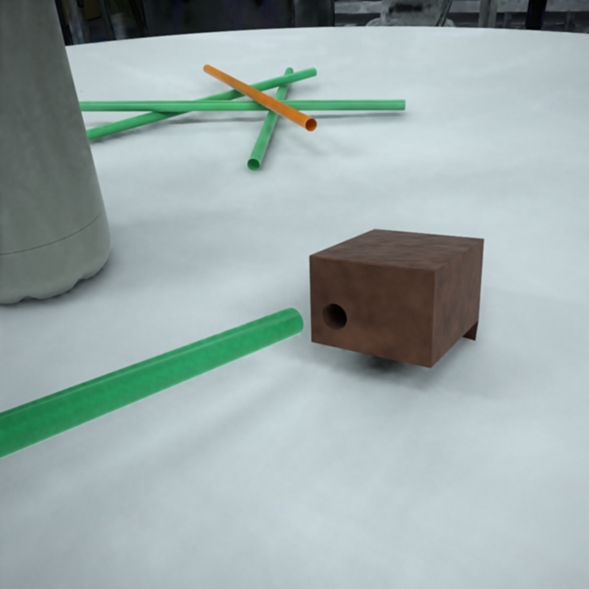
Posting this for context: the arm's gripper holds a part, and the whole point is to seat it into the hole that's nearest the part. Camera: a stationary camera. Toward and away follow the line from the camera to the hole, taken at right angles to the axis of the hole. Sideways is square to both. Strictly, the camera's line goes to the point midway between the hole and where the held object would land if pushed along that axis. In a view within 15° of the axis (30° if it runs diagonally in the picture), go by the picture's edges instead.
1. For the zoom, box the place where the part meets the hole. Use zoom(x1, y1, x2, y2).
zoom(240, 220, 430, 410)
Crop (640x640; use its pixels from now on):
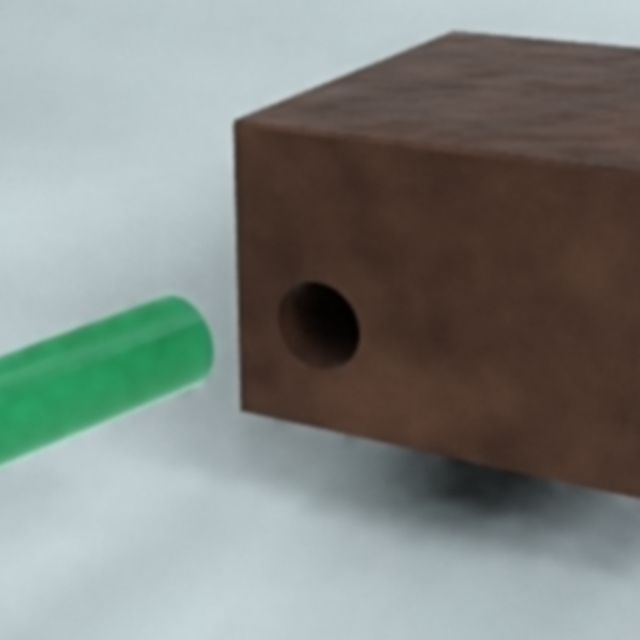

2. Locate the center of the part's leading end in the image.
(178, 341)

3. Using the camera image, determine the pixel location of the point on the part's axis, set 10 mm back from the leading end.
(91, 375)

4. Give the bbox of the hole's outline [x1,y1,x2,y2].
[277, 281, 359, 370]

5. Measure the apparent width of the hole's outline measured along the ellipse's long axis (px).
94

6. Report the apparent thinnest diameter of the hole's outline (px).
76

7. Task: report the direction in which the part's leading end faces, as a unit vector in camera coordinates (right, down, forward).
[0.68, -0.23, 0.70]

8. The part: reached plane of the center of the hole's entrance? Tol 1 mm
No

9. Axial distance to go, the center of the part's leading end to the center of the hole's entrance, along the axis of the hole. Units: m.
0.024 m

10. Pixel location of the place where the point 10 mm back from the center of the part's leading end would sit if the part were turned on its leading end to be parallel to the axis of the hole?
(106, 380)

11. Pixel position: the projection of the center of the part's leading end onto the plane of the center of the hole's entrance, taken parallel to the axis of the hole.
(324, 260)

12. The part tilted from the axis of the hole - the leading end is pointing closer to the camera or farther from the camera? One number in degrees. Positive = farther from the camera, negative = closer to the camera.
-7

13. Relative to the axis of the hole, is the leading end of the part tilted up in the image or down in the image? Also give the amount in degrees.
6° down

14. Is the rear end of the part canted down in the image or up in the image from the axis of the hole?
Up

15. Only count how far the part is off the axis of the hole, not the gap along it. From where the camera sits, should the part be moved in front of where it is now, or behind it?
behind

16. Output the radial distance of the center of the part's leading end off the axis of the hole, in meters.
0.007
